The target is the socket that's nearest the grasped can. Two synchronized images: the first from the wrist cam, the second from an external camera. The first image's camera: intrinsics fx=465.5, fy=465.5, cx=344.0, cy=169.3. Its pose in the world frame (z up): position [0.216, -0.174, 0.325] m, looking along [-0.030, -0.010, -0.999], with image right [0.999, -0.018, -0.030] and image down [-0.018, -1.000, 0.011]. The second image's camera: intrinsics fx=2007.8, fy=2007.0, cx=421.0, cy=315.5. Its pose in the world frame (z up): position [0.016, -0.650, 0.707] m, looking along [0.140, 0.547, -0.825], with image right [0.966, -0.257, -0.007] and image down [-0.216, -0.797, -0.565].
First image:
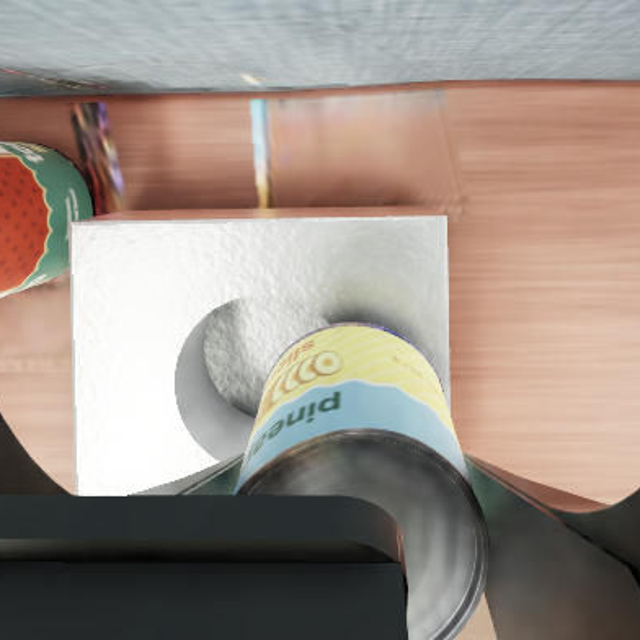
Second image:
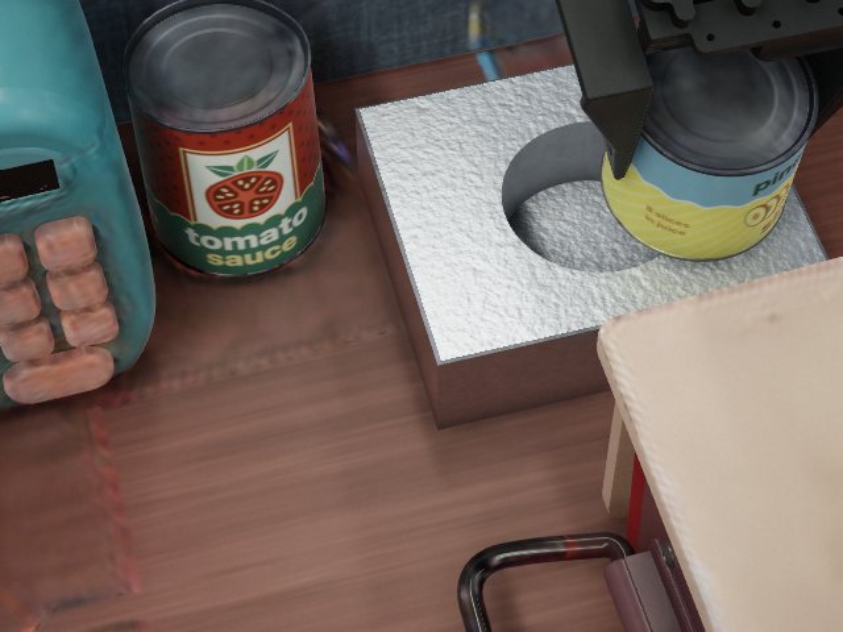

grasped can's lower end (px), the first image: [353, 409]
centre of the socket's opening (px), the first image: [262, 384]
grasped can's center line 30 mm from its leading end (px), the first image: [352, 476]
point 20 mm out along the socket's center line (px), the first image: [250, 413]
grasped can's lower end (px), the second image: [693, 180]
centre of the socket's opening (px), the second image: [595, 194]
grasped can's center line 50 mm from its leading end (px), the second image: [716, 99]
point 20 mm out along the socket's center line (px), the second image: [599, 158]
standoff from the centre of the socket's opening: 5.1 mm
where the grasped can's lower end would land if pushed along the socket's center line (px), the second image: [692, 189]
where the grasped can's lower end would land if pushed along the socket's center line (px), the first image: [353, 401]
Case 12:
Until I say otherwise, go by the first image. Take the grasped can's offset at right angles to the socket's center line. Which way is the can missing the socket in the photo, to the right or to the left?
It's missing it to the right.
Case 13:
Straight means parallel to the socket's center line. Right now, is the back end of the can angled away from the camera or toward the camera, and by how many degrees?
Away from the camera, 7 degrees
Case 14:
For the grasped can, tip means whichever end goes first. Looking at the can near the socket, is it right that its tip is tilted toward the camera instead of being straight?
Yes
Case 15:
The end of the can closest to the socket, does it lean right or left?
It leans left.
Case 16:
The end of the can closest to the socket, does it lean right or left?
It leans left.
